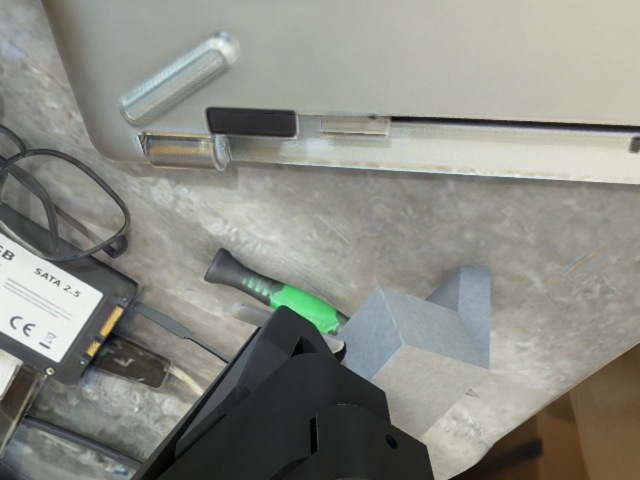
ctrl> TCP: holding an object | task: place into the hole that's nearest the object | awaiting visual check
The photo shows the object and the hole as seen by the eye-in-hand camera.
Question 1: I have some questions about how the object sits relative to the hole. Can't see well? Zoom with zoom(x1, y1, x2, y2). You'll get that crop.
zoom(280, 310, 380, 410)
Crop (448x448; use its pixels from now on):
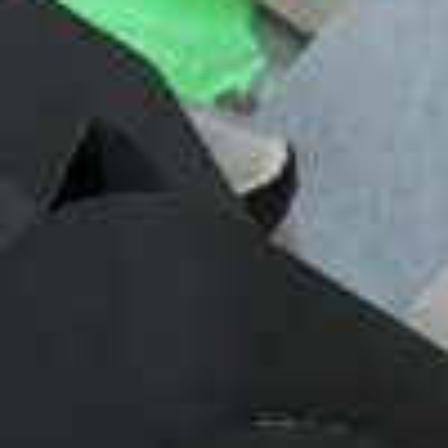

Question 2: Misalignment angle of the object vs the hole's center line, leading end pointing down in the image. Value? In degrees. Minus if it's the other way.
3

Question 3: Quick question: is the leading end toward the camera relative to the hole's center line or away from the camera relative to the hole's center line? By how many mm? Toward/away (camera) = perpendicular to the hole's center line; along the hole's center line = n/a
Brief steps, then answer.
Leading end at (276, 172), hole at (260, 211)
Gap along the axis ≈ 2.5 mm
Pushed straight in, it lands at (303, 180)
Its miss has a component of 34.3 px toward the camera
Scale that way ≈ 7.25 px/mm
Offset = 34.3 / 7.25 = 4.7 mm
Answer: toward, 4.7 mm

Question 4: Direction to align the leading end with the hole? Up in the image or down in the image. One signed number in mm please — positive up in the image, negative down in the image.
-3.2

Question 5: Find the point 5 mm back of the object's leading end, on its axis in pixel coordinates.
(231, 155)

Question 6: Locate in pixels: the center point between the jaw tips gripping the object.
(37, 64)

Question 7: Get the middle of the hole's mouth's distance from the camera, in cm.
21.9 cm

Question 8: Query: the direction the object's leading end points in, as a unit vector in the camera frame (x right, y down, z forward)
[0.71, 0.36, 0.61]

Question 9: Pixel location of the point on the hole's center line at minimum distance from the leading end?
(233, 203)

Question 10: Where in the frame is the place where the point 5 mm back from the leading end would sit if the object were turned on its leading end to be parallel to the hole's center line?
(223, 157)
